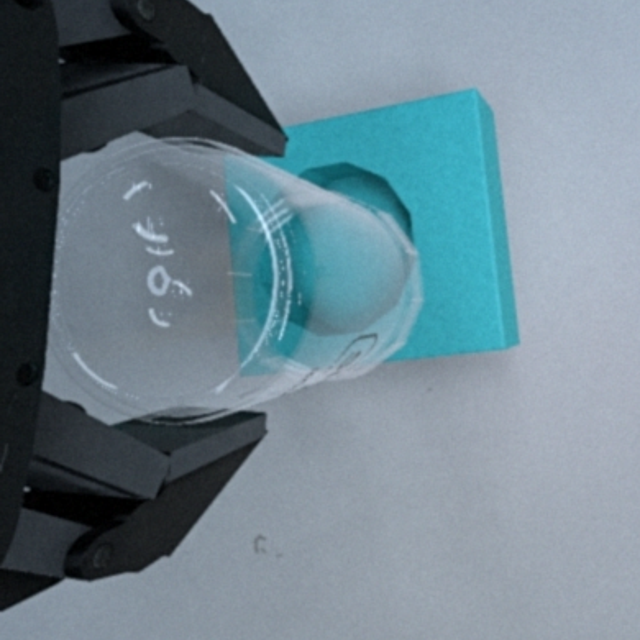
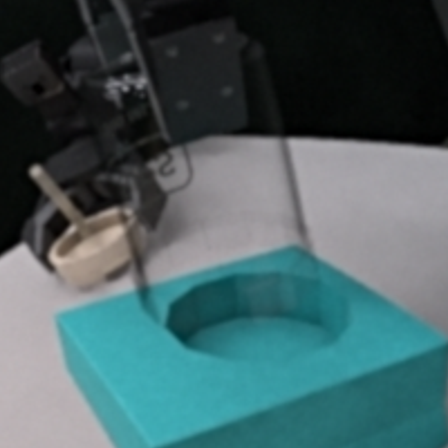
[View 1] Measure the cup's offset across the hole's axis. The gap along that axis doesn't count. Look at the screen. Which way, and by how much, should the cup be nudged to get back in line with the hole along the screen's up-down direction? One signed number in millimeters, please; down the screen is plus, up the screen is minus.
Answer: -16 mm
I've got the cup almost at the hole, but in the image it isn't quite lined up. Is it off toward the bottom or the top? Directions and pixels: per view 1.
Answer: bottom
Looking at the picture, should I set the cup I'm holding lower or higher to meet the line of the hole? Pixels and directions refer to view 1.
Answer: higher
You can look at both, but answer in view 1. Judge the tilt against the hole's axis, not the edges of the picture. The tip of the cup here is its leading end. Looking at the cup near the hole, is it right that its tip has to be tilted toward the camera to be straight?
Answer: Yes
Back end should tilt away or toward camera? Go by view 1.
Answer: away
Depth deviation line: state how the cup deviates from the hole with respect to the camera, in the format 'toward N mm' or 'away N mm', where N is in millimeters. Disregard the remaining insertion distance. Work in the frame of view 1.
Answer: toward 7 mm
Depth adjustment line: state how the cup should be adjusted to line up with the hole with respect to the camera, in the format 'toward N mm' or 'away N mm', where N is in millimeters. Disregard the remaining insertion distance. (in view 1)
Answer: away 7 mm
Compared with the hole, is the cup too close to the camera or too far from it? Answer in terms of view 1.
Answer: Too close
